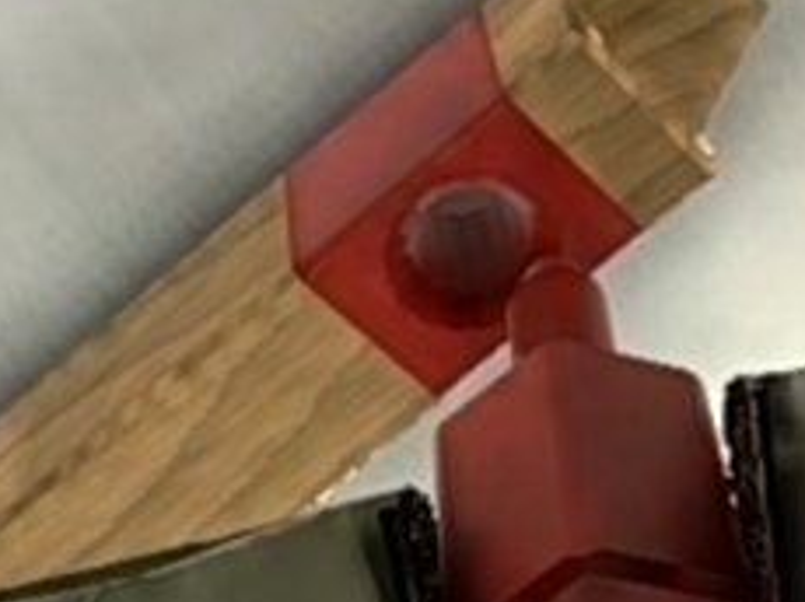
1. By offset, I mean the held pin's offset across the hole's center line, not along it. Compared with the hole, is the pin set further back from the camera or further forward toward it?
Further back
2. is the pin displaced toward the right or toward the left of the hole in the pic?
toward the right
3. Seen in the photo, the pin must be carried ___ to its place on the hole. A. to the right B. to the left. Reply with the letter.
B
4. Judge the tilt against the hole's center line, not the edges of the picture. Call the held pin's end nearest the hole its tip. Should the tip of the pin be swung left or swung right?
It should be swung left.
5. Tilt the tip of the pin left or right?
Left
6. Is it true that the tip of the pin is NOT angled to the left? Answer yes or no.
yes
